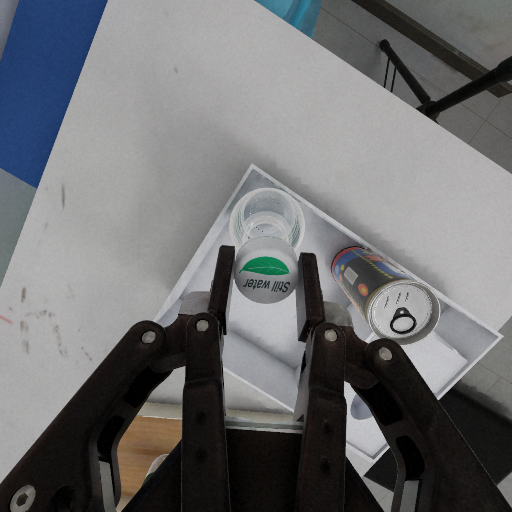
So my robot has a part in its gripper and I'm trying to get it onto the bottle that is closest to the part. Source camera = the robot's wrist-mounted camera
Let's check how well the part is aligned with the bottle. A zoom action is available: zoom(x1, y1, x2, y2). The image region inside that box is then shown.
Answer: zoom(210, 190, 350, 330)
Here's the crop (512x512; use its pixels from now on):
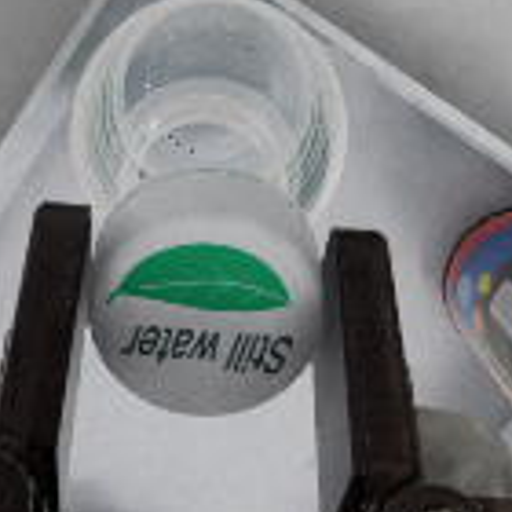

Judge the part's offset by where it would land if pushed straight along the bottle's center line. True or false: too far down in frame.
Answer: True

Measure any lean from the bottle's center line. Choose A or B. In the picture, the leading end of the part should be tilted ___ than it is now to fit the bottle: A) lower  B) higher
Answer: A
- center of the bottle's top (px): (201, 195)
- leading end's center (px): (205, 267)
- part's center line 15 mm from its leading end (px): (205, 317)
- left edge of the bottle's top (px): (115, 194)
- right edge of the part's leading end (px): (318, 267)
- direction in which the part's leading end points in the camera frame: [0.03, -0.42, 0.91]

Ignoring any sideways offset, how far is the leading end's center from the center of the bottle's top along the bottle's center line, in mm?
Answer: Can't tell exactly from nearly end-on: about 0 to 9 mm. A side view would settle it.
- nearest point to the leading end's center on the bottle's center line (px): (201, 202)
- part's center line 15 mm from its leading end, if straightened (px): (203, 296)
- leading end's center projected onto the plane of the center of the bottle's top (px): (206, 257)
